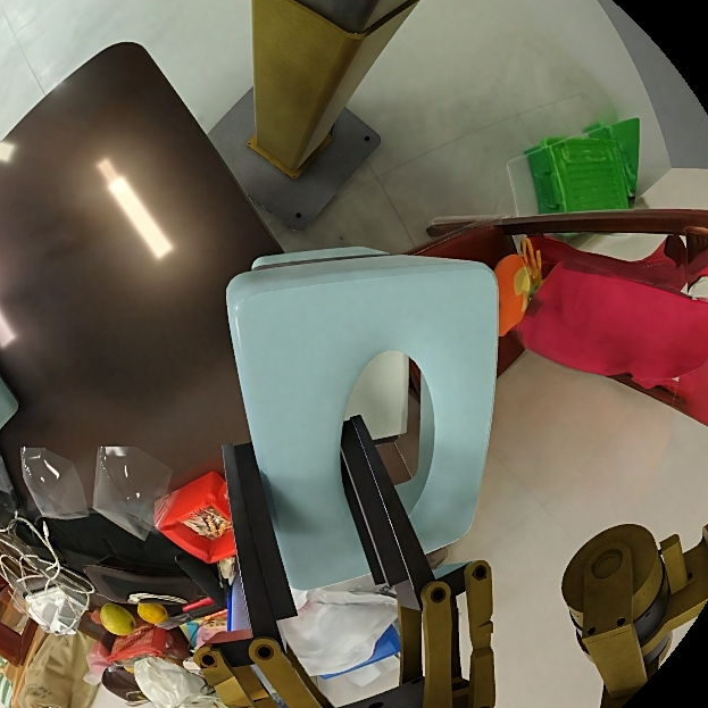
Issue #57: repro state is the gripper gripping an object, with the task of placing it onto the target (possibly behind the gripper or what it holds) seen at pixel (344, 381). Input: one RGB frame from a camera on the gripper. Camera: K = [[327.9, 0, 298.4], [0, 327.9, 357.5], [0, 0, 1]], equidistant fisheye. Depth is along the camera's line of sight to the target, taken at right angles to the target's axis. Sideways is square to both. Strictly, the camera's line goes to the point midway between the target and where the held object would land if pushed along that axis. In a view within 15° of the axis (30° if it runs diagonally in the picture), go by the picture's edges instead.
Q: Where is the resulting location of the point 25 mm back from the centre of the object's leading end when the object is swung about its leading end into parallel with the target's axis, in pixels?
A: (353, 420)
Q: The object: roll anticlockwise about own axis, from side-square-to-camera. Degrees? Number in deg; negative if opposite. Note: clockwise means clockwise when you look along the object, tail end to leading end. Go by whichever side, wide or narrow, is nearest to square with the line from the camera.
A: -32
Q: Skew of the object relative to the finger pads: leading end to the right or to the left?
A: Right
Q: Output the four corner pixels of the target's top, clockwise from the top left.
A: (261, 313), (409, 296), (407, 433), (284, 456)
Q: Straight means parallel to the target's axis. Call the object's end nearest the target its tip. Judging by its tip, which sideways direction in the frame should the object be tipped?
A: Right
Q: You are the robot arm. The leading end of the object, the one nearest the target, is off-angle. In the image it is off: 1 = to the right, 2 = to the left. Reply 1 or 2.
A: 2
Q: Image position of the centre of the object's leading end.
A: (342, 399)
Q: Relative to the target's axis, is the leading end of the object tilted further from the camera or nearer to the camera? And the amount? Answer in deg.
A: 1° further
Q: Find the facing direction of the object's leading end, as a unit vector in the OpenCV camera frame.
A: [-0.19, -0.25, 0.95]
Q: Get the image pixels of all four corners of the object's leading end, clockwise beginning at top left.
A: (222, 275), (418, 253), (419, 479), (271, 519)
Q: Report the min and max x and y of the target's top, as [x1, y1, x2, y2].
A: [261, 296, 409, 456]
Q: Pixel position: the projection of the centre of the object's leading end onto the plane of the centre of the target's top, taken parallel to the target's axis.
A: (335, 386)
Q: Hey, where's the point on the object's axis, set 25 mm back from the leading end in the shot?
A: (357, 416)
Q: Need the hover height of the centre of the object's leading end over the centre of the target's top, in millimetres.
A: 19.4
